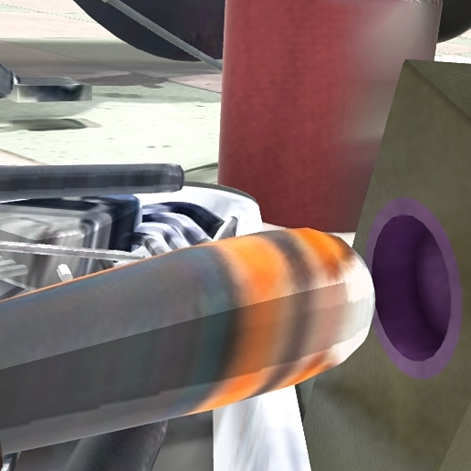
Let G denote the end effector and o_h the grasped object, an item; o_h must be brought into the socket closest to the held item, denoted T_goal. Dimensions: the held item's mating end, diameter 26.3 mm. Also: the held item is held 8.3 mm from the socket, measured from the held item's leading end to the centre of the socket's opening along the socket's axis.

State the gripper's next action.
Swing the item's back end 6° toward the top of the picture and 3° nearer to the camera, pivoting on its leading end. Shift the item 1.5 mm toward the bottom of the picture and 2.7 mm nearer to the camera. Then slide it straight in.
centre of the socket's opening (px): [407, 287]
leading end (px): [362, 285]
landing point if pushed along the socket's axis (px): [399, 280]
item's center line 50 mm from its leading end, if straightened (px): [76, 323]
